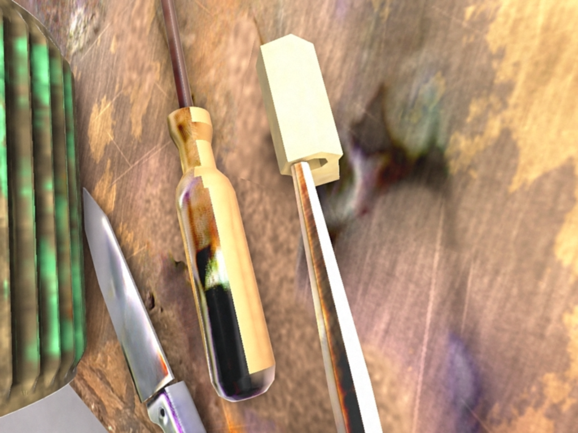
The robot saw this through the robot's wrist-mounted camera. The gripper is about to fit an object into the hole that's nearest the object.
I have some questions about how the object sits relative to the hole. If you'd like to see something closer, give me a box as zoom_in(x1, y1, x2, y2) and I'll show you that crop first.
zoom_in(220, 140, 350, 270)
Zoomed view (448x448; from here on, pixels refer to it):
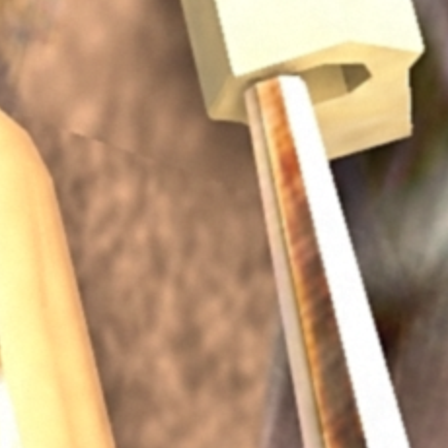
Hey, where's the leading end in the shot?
[274, 87]
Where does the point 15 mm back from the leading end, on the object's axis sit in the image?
[308, 237]
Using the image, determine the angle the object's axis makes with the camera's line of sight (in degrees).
72
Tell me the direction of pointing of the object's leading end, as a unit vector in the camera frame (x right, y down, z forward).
[-0.21, -0.96, 0.19]
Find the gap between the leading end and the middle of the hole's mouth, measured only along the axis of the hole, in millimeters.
1.0
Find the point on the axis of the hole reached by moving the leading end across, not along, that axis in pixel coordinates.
[317, 96]
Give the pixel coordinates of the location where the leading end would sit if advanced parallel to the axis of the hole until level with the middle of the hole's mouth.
[272, 77]
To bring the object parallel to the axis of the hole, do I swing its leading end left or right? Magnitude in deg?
1° left
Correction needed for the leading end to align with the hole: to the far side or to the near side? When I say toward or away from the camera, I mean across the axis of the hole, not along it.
Far side
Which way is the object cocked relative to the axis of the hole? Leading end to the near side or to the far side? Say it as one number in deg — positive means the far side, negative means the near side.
-1
